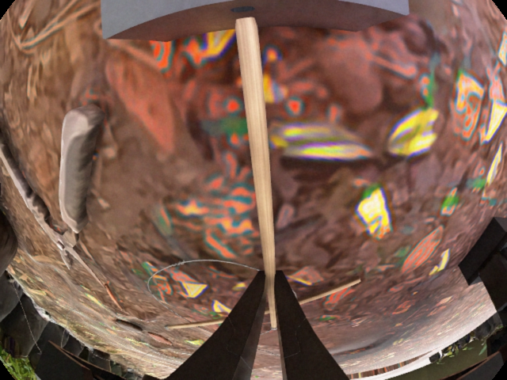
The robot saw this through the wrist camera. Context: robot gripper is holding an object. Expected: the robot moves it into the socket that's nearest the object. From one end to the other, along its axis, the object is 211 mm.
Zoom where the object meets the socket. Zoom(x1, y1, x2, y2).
zoom(190, 0, 320, 130)
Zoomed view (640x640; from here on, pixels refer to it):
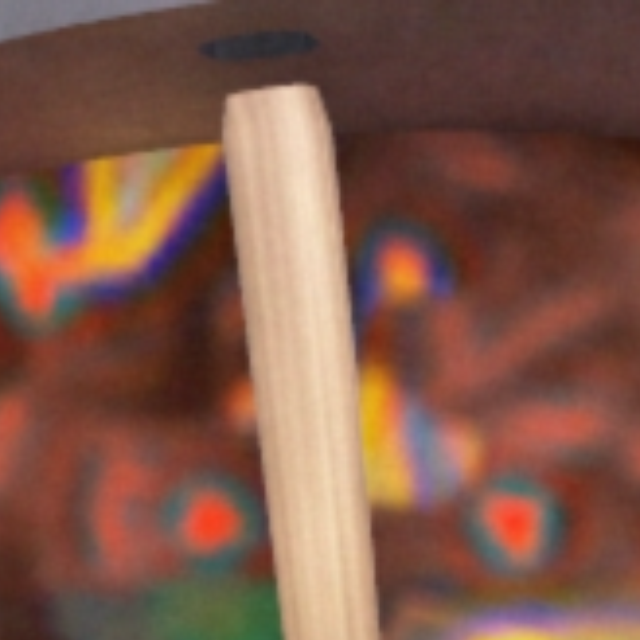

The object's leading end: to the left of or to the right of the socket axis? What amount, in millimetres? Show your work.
Leading end at (273, 93), socket at (258, 46)
Gap along the axis ≈ 3.1 mm
Pushed straight in, it lands at (269, 37)
Its miss has a component of 11.4 px to the right
Scale that way ≈ 20.63 px/mm
Offset = 11.4 / 20.63 = 0.6 mm
Answer: 0.6 mm right

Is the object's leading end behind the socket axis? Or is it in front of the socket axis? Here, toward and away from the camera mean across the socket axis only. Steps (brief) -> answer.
Leading end at (273, 93), socket at (258, 46)
Gap along the axis ≈ 3.1 mm
Pushed straight in, it lands at (269, 37)
Its miss has a component of 7.8 px toward the viewer
Scale that way ≈ 5.1 px/mm
Offset = 7.8 / 5.1 = 1.5 mm
Answer: In front

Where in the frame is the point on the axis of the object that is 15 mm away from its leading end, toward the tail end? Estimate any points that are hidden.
(304, 373)

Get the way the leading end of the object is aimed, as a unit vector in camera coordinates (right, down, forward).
[-0.10, -0.79, -0.60]

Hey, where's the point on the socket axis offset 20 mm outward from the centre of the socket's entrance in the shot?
(282, 410)
